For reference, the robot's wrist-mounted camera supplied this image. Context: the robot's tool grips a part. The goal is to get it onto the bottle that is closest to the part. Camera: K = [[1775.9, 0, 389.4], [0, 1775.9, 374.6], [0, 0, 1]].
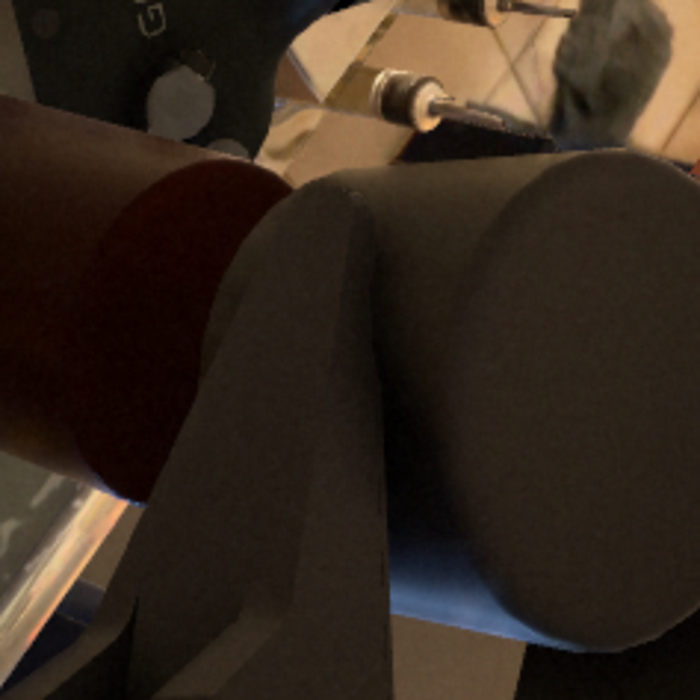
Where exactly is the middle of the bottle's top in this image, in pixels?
(215, 339)
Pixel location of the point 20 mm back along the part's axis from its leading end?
(587, 399)
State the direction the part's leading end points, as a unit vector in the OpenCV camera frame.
[-0.66, -0.04, 0.75]
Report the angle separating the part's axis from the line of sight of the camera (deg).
41°
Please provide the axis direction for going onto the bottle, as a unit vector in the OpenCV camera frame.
[-0.74, -0.24, 0.63]
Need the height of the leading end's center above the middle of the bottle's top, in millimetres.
16.6 mm
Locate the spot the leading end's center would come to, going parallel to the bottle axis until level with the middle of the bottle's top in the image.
(217, 332)
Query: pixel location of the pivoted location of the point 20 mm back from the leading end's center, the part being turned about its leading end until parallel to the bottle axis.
(607, 461)
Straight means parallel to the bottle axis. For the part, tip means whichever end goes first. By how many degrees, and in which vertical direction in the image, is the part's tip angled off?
9° down
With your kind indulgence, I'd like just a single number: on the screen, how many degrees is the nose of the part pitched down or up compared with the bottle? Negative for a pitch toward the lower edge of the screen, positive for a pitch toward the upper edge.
-9°
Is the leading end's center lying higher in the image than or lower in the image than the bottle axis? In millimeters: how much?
Higher, 0.6 mm
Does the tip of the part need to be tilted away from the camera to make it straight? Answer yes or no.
no
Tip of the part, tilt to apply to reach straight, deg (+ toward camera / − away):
11°
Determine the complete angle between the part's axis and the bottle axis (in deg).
14°
